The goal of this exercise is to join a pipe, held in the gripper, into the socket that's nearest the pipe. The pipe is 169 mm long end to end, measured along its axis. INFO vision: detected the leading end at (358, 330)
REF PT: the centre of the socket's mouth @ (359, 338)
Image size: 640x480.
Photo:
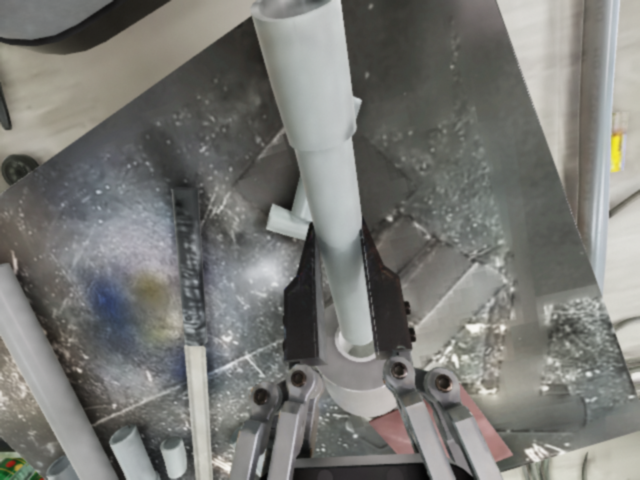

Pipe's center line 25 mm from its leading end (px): (353, 307)
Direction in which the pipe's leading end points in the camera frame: [0.18, 0.72, 0.67]
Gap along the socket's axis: 12 mm
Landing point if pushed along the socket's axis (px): (359, 339)
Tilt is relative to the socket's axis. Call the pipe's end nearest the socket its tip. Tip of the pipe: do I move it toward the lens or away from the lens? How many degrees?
Away from the lens, 5°
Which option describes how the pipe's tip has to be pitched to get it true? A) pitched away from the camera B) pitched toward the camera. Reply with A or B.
A
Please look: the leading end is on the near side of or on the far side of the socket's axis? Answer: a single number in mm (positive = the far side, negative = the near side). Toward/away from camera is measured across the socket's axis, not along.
-1
